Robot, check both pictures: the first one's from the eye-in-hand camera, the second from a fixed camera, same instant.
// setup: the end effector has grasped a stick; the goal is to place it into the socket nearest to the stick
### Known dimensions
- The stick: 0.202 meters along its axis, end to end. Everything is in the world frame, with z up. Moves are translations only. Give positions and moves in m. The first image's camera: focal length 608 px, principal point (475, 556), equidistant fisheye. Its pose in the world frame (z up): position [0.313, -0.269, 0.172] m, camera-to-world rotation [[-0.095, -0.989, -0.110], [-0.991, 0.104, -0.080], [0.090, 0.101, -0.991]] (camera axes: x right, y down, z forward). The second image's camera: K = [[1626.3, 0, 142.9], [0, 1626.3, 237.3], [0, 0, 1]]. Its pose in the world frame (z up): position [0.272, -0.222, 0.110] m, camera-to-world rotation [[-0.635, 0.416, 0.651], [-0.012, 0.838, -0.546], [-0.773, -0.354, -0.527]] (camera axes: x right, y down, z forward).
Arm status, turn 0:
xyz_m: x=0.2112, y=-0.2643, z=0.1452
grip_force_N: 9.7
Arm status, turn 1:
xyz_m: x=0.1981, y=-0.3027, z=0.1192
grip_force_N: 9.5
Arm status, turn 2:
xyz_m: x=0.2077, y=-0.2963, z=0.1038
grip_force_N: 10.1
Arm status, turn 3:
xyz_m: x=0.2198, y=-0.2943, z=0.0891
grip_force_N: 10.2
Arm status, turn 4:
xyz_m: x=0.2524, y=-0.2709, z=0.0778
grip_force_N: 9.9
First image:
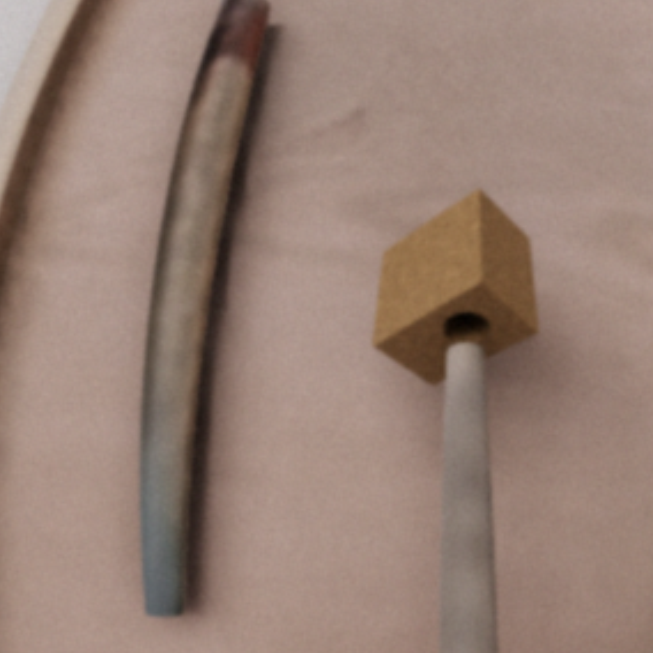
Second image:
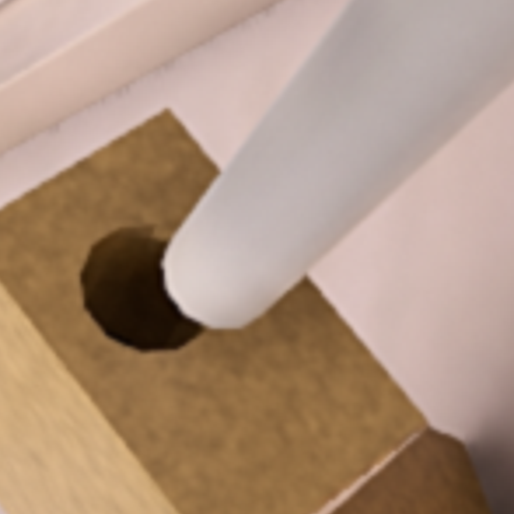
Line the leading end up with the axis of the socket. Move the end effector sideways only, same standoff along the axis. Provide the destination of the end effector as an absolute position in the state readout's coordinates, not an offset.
x=0.2542, y=-0.2709, z=0.0814
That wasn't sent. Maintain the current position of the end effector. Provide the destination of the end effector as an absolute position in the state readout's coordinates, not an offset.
x=0.2524, y=-0.2709, z=0.0778
